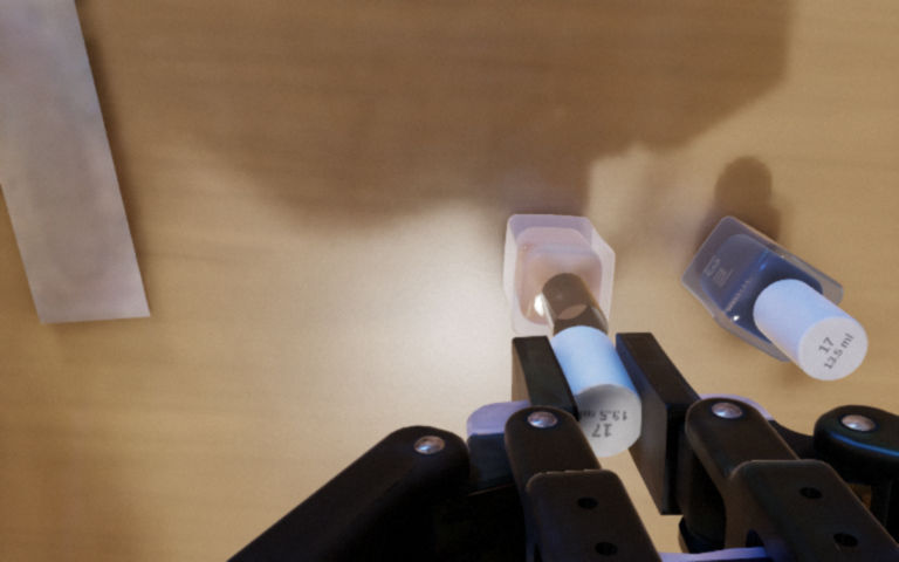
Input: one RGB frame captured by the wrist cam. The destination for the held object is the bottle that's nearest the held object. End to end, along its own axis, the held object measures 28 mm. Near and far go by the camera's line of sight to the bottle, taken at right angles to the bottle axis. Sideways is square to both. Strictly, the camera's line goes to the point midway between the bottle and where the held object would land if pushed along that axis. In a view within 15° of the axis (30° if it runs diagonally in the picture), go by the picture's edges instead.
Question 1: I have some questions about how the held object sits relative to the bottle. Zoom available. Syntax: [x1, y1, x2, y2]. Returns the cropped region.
[490, 260, 680, 450]
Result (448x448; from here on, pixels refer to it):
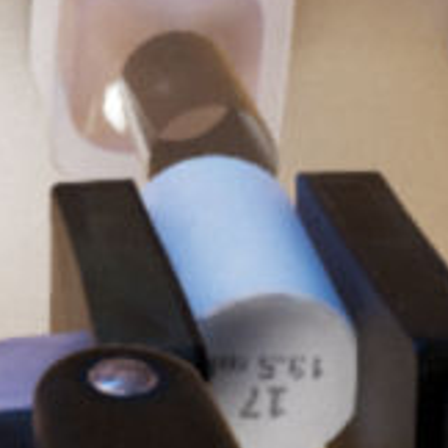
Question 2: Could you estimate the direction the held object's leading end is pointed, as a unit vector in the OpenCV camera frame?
[-0.01, -0.32, 0.95]
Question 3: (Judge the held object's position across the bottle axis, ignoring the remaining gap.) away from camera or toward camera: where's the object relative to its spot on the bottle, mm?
away from camera, 2.9 mm
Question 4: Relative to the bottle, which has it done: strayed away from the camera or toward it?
away
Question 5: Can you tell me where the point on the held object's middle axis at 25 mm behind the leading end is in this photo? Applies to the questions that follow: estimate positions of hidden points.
(260, 365)
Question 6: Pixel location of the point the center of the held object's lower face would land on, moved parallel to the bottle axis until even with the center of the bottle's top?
(195, 203)
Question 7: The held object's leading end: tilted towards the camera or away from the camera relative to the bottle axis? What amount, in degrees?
Towards, 1 degree
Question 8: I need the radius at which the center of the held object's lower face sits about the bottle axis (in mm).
4.2 mm
